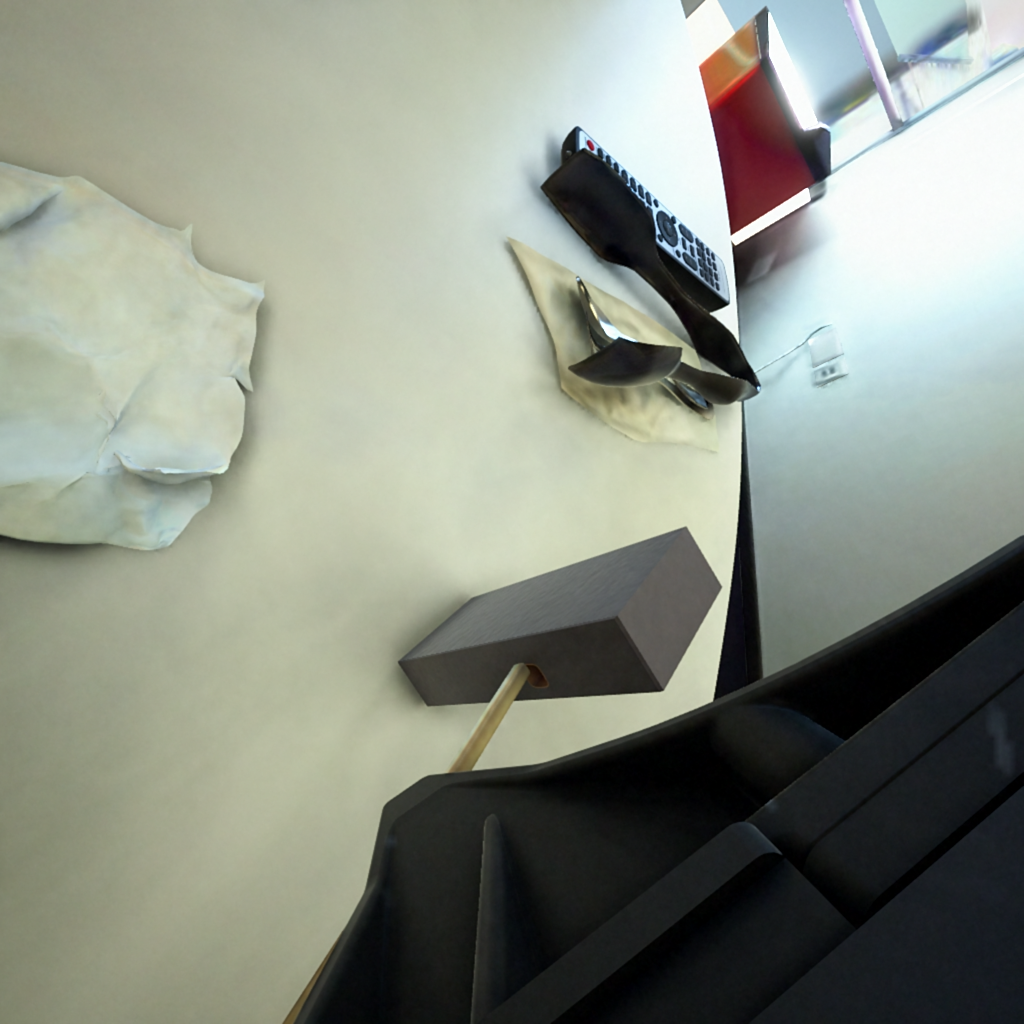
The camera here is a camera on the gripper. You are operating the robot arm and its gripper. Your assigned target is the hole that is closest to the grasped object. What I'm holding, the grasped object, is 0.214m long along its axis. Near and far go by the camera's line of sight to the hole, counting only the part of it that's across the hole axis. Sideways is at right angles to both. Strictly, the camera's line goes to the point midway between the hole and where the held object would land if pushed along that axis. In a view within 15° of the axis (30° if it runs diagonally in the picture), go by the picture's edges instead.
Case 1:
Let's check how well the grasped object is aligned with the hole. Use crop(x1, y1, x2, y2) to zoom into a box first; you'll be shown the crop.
crop(460, 630, 570, 740)
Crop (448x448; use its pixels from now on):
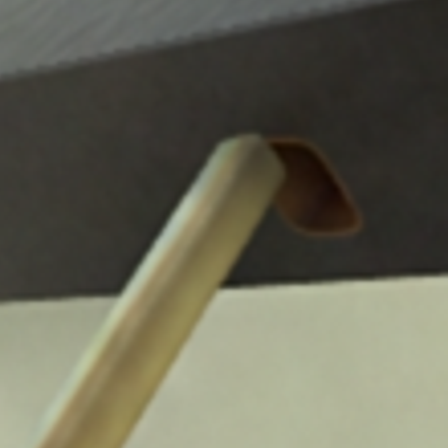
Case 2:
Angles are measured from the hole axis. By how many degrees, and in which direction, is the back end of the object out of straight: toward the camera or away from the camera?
7°, toward the camera
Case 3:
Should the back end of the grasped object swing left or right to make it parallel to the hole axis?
left
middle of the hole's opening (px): (302, 187)
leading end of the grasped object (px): (253, 158)
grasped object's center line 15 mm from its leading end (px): (154, 318)
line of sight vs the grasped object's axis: 51 degrees
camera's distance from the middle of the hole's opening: 15.1 cm
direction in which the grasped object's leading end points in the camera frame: [0.44, -0.44, 0.78]
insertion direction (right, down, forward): [0.59, -0.44, 0.68]
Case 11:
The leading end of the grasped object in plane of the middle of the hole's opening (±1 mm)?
yes
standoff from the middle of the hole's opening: 1 mm
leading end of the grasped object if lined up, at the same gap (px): (297, 194)
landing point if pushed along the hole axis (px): (259, 152)
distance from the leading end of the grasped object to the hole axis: 4 mm
